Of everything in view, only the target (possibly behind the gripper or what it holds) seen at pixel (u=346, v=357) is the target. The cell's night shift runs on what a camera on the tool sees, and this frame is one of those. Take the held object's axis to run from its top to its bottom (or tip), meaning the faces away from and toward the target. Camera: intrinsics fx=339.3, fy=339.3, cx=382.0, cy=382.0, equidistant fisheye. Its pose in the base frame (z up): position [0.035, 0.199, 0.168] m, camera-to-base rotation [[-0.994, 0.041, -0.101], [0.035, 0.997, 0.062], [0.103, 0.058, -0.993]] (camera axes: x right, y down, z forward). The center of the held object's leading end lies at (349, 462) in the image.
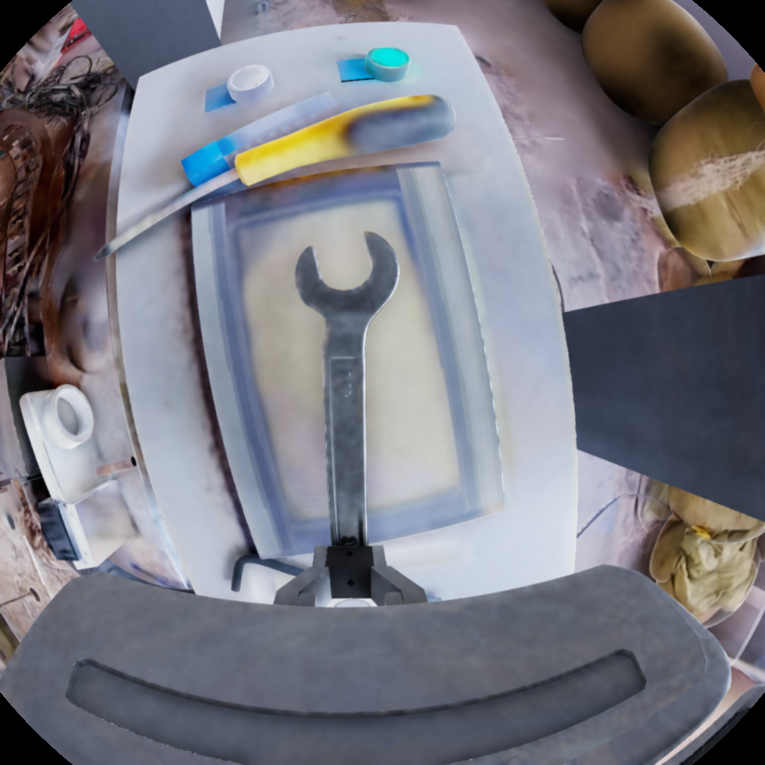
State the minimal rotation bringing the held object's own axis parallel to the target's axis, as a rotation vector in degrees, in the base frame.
[4, -1, 0]
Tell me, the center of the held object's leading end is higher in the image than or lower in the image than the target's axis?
lower
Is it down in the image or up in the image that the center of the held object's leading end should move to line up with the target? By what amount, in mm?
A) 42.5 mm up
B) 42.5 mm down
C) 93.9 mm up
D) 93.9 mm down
A
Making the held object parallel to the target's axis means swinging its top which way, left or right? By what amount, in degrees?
1 degree right
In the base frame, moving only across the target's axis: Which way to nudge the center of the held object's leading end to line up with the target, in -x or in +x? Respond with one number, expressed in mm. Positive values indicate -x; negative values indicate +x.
0.6
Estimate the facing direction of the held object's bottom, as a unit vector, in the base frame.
[-0.02, -0.07, -1.00]
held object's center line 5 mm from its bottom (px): (349, 466)
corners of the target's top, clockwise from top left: (189, 204), (441, 159), (506, 511), (260, 563)
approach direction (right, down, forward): [-0.10, -0.06, 0.99]
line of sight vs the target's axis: 1 degree
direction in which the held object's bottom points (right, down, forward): [-0.08, -0.13, 0.99]
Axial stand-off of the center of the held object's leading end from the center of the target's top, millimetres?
Can't tell exactly when looking along the axis: roughly 15 to 32 mm. A side view would help.
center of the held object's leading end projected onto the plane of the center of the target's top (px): (348, 445)
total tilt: 4 degrees
